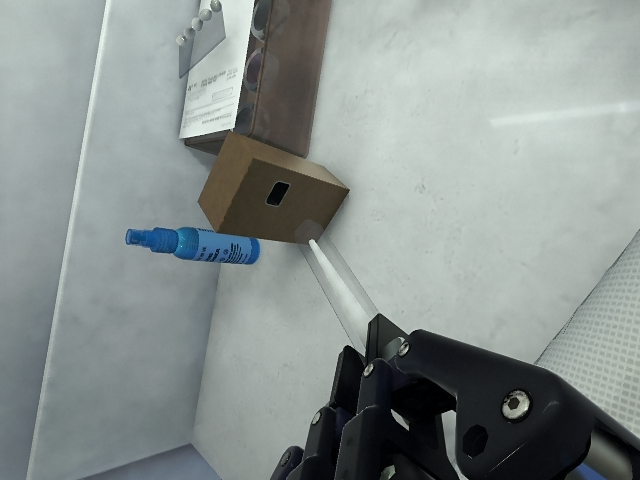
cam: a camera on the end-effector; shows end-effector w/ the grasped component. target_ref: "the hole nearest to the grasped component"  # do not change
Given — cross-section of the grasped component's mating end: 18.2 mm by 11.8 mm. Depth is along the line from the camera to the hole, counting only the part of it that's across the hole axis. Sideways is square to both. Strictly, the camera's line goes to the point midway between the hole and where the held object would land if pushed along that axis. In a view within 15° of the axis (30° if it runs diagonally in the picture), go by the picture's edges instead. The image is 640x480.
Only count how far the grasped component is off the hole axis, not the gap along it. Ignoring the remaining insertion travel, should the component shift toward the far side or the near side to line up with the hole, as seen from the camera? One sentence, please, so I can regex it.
It should shift toward the near side.
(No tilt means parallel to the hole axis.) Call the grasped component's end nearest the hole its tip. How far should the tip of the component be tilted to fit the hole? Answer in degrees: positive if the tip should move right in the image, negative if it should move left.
-6°
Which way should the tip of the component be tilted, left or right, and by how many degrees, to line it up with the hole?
Left, 6 degrees
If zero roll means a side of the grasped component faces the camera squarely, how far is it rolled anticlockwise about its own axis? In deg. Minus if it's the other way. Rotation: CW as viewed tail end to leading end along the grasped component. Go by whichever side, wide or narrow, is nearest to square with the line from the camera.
24
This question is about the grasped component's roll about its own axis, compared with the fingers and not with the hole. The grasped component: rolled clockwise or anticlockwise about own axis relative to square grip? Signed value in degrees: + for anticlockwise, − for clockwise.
-4
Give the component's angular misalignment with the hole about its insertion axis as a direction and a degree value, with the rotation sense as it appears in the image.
clockwise 10 deg
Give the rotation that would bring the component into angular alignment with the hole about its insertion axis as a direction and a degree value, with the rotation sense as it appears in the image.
anticlockwise 10 deg
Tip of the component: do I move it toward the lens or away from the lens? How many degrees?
Toward the lens, 9°
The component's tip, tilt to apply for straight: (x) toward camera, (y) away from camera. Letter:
x
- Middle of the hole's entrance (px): (277, 193)
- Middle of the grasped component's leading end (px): (304, 227)
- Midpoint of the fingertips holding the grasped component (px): (375, 345)
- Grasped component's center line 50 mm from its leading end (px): (334, 275)
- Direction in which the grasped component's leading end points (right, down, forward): [-0.38, -0.59, 0.71]
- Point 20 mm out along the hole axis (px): (290, 209)
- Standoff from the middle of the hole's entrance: 32.4 mm
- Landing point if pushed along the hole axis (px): (282, 202)
